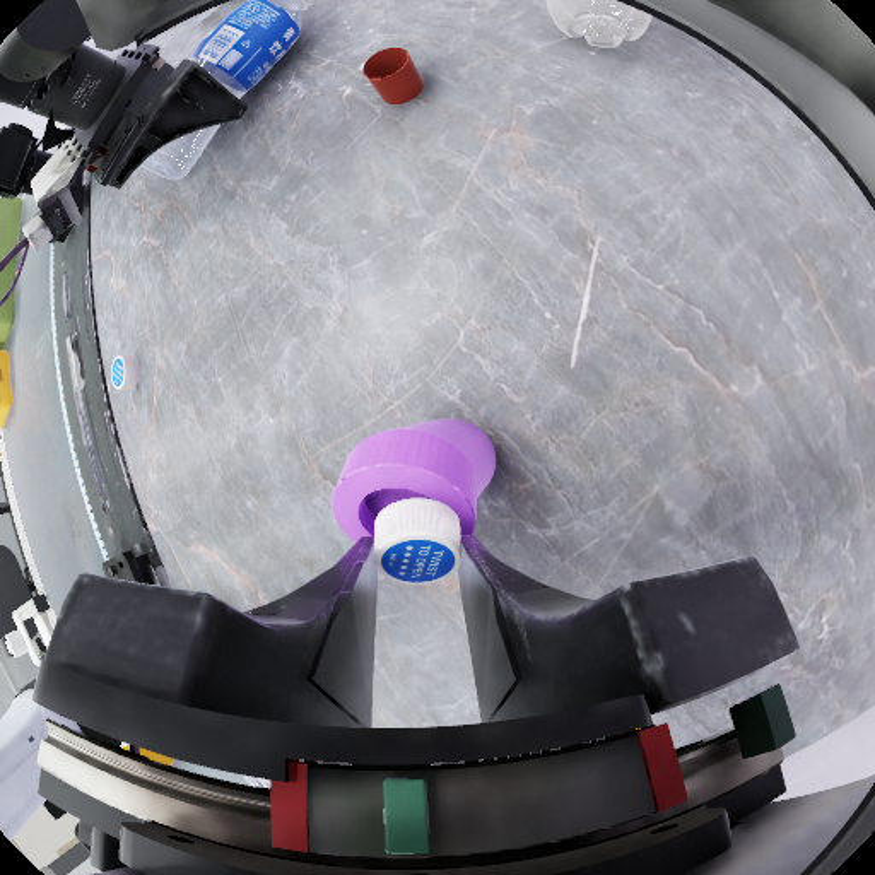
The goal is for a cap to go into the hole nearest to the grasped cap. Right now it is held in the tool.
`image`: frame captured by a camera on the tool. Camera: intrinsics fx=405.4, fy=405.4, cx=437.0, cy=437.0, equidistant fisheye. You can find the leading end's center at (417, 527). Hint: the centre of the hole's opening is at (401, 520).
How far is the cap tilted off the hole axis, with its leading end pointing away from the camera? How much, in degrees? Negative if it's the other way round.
2

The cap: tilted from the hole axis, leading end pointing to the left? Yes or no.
yes

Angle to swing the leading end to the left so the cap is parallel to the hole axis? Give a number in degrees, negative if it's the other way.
-9
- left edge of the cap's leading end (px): (374, 523)
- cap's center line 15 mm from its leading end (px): (418, 561)
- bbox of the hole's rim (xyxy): [358, 488, 446, 547]
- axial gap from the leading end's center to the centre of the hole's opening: 2.5 mm
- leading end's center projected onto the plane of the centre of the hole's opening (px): (418, 522)
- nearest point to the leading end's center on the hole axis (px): (400, 525)
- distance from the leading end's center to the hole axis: 6.0 mm
